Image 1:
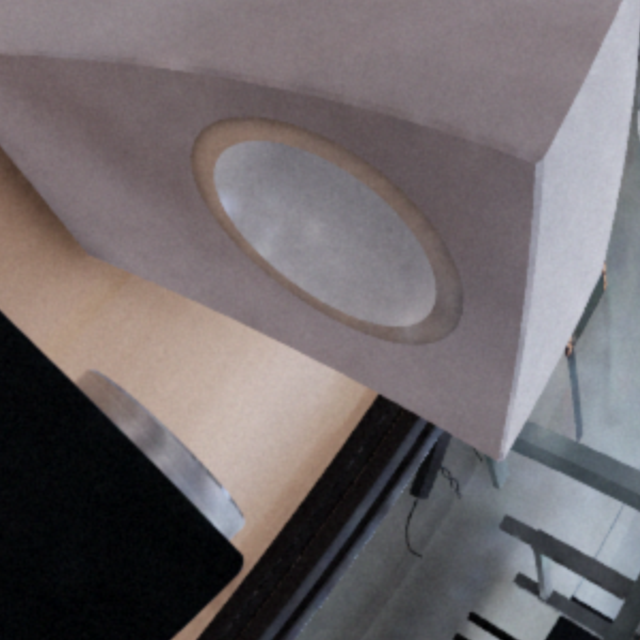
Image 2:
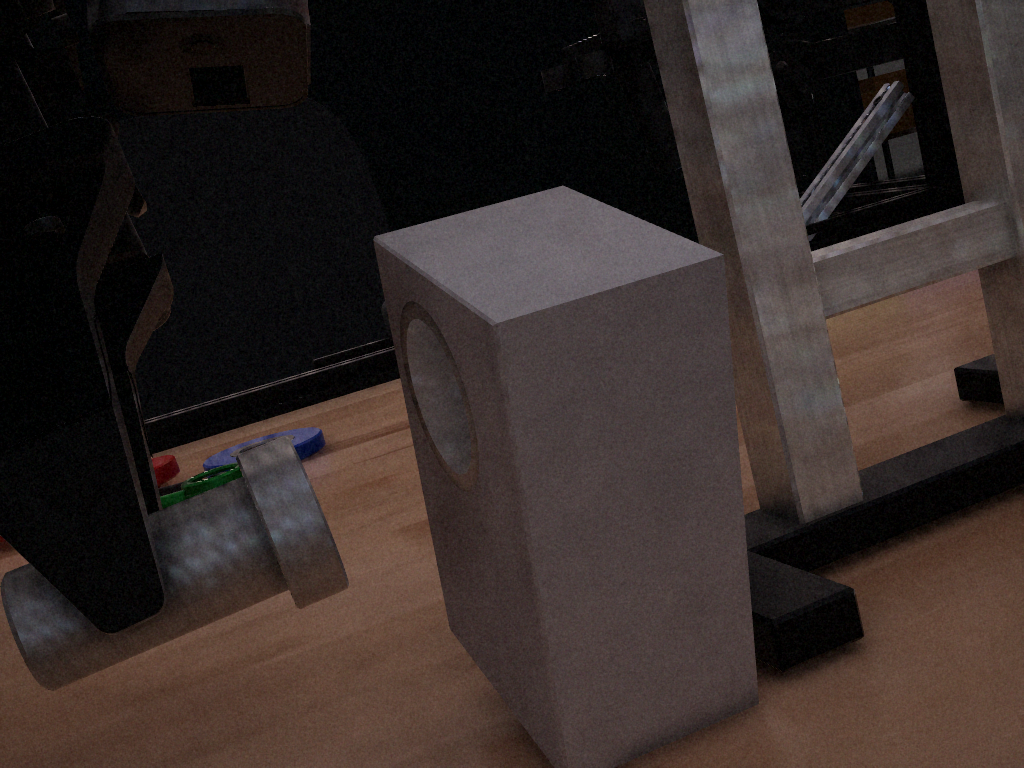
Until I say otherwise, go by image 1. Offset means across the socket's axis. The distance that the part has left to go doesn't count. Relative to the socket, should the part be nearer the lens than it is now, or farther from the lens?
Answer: Nearer
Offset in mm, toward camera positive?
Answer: -16 mm
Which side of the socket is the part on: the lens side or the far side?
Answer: the far side
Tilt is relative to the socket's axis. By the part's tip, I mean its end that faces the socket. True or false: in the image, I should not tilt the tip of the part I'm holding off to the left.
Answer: False
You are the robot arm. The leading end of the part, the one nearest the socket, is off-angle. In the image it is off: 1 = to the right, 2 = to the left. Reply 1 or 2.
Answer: 1
